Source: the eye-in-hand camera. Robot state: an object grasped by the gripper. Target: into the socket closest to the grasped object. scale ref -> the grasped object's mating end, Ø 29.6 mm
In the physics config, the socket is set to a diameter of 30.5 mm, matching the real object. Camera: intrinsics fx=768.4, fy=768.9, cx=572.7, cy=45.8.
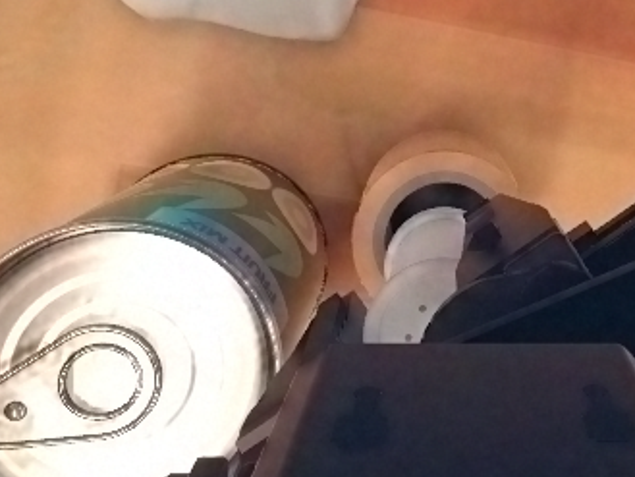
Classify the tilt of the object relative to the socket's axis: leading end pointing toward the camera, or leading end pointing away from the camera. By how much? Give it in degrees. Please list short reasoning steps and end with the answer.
If it were straight, the object would be seen about 18° from end-on
It's seen about 16° from end-on
Its tail end leans 18 - 16 = 2° toward the camera, so its leading end points away from the camera
Final answer: Away, 2°
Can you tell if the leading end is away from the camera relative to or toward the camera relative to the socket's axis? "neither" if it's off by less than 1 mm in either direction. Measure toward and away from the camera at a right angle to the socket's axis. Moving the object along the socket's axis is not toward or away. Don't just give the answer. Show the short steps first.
Leading end at [442, 262], socket at [443, 238]
Gap along the axis ≈ 2.4 mm
Pushed straight in, it lands at [442, 259]
Its miss has a component of 20.3 px away from the camera
Scale that way ≈ 3.69 px/mm
Offset = 20.3 / 3.69 = 5.5 mm
Final answer: Away
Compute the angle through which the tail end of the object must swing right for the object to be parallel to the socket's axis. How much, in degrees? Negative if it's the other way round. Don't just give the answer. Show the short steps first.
Leading end at [442, 262]
30 mm back along its center line: [441, 299]
If it were straight, that would be at [444, 303]
The difference has a component of 2.6 px left
At about 4.5 px/mm, that's 2.6 / 4.5 = 0.6 mm
Its tail end leans asin(0.6 / 30) = 1° that way, so its leading end points right
Final answer: 1
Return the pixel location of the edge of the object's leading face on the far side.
[445, 317]
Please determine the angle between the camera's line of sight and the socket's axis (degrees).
16°
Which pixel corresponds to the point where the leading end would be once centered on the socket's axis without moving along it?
[443, 241]
